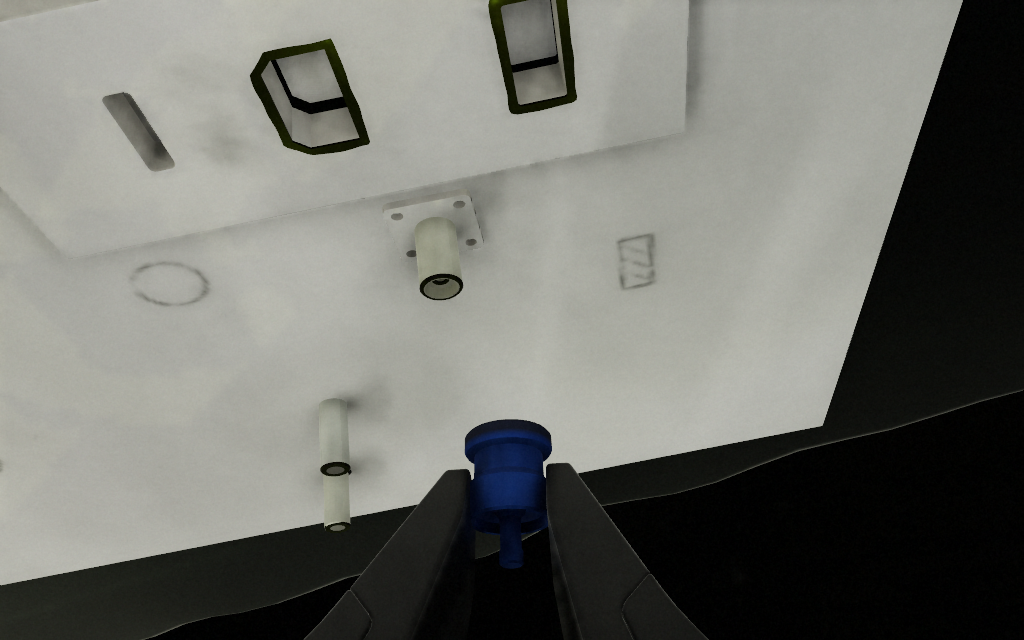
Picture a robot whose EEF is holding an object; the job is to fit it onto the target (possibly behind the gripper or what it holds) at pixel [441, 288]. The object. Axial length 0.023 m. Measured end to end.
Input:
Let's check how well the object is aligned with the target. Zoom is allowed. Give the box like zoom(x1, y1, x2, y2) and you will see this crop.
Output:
zoom(240, 70, 750, 580)
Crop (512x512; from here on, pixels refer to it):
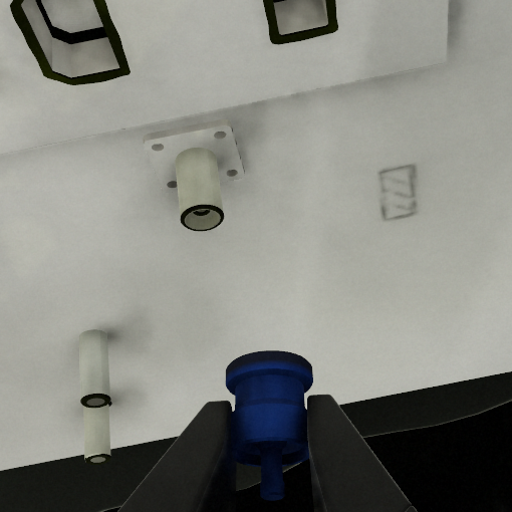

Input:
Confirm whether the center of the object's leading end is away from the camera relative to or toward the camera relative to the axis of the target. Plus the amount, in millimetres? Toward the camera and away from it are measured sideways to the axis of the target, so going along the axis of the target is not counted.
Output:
Toward, 3.7 mm

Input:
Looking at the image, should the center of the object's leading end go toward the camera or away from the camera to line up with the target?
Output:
Away

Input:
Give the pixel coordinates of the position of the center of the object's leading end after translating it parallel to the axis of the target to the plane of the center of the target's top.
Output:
(243, 202)

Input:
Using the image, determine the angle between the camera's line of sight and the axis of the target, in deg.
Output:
54°

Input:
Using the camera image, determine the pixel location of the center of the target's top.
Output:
(202, 219)

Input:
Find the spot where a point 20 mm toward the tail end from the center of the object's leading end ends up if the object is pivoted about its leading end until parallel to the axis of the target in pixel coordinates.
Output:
(286, 479)

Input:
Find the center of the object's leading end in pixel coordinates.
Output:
(269, 367)

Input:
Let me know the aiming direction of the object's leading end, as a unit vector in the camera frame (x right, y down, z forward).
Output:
[-0.02, -0.84, 0.54]

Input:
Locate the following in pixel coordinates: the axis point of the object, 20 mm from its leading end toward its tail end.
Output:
(271, 482)

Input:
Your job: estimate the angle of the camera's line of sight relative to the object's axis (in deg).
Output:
65°

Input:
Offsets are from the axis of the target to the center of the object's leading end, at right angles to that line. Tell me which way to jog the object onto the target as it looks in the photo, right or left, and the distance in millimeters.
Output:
Left, 8.2 millimeters

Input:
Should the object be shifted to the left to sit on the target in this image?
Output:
Yes
